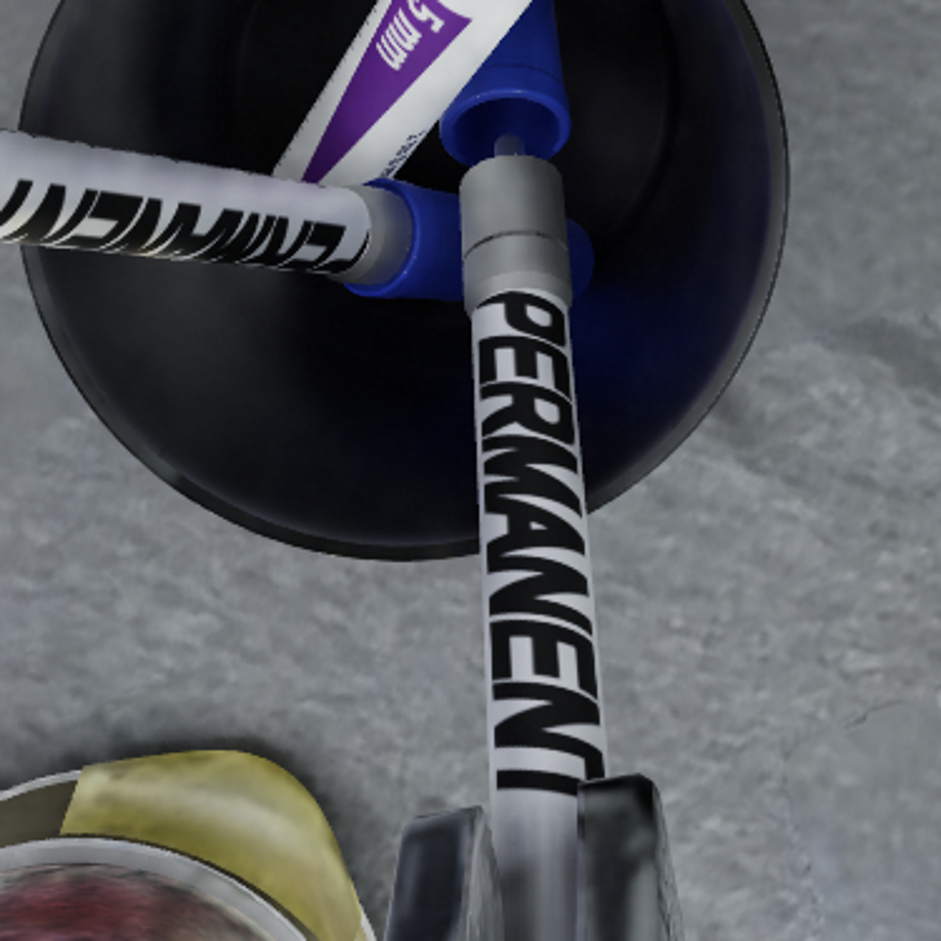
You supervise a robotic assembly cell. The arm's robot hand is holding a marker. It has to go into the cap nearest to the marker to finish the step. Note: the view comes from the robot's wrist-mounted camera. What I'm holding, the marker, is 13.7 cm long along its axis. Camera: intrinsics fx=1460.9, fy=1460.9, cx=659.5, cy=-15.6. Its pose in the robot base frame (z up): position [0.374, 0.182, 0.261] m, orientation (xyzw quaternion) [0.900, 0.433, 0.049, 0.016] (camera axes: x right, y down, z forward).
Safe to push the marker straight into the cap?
Yes. It's lined up and straight, so push it straight in.

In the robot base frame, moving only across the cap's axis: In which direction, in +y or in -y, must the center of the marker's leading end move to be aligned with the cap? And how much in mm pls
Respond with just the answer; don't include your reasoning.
-y, 0.1 mm

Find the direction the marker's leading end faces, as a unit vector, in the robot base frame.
[-0.56, 0.36, -0.74]

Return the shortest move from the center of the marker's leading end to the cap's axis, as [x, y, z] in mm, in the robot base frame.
[-0.2, -0.1, 0.1]

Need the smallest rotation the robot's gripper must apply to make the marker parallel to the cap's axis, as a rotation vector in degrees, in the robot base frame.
[-1, 0, 0]
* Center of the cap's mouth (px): (506, 132)
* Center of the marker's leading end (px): (508, 136)
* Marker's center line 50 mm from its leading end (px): (531, 507)
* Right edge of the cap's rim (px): (561, 128)
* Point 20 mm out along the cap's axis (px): (515, 261)
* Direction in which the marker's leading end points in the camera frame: [-0.12, -0.72, 0.69]
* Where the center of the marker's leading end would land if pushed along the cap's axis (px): (508, 133)
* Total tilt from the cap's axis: 1.1°
